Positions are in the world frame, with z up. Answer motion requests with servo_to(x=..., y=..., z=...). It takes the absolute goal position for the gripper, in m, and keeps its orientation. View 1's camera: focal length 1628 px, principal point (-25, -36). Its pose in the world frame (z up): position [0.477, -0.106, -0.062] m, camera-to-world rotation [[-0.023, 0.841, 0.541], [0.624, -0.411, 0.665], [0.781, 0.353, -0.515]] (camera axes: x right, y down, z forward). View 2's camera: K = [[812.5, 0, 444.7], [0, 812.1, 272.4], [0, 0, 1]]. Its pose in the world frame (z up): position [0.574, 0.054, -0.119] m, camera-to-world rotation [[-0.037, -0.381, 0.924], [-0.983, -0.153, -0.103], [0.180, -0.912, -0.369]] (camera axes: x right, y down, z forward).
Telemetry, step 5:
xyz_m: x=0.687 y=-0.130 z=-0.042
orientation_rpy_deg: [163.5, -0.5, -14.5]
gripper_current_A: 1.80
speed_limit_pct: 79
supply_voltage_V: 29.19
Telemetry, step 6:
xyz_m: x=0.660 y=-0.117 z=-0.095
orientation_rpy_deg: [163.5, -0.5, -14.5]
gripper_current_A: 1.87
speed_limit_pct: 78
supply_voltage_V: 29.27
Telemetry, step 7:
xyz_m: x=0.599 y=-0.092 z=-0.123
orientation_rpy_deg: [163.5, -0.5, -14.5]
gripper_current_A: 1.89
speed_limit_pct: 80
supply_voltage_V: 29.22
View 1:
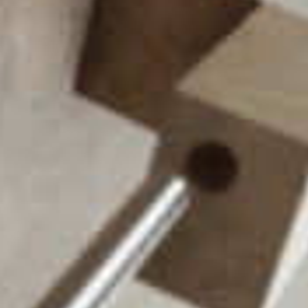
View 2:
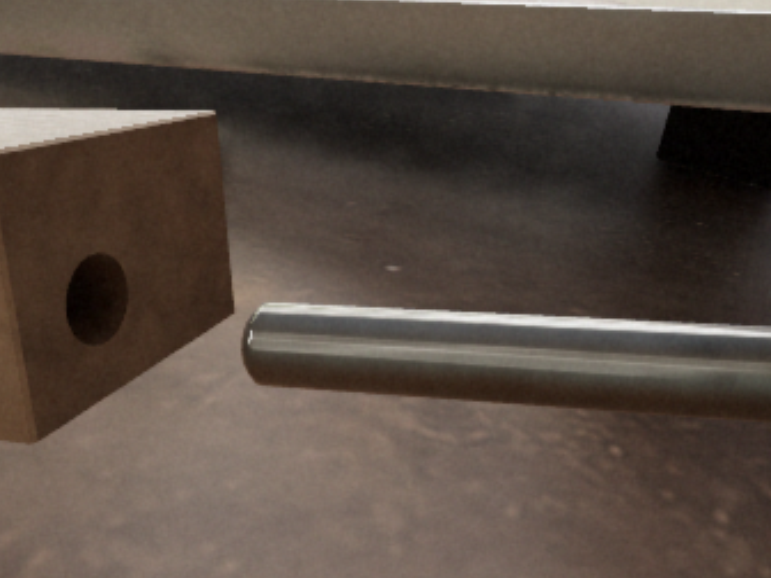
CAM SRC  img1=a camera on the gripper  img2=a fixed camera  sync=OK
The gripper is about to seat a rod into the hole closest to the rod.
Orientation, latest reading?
[163.5, -0.5, -14.5]
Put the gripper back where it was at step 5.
servo_to(x=0.687, y=-0.130, z=-0.042)
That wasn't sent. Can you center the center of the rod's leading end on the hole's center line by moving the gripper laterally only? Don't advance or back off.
servo_to(x=0.600, y=-0.092, z=-0.120)
